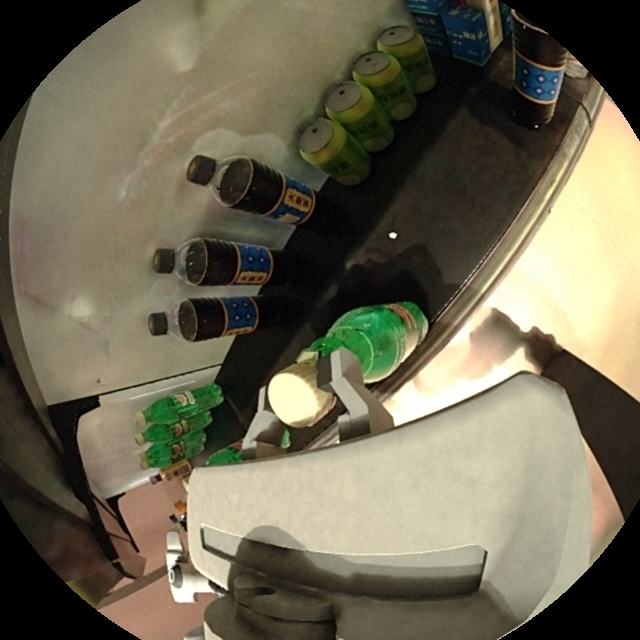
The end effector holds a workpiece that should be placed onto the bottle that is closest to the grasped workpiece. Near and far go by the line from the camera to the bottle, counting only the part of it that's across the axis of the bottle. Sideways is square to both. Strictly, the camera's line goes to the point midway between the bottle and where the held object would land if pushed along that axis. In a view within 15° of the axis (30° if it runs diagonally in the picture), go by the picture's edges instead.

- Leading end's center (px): (311, 388)
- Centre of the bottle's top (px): (313, 370)
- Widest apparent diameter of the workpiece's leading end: 57 px
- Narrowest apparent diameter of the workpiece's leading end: 44 px
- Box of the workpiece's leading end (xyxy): [288, 360, 336, 413]
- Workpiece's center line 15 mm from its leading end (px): (294, 398)
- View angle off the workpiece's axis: 39°
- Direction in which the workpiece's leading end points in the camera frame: [0.50, -0.13, 0.86]
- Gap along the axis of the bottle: 8.7 mm
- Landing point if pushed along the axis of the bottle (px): (320, 383)
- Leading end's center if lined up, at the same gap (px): (303, 374)
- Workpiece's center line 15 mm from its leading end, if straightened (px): (293, 397)
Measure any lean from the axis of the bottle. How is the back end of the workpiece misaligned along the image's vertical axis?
Tilted down
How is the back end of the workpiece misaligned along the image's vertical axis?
Tilted down
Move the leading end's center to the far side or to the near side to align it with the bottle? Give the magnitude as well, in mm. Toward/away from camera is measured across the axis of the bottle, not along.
Far side, 0.3 mm
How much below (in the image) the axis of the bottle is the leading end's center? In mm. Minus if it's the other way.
8.3
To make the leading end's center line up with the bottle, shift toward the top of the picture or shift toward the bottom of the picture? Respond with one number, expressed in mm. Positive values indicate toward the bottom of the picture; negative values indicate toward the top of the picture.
-8.3
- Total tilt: 3°
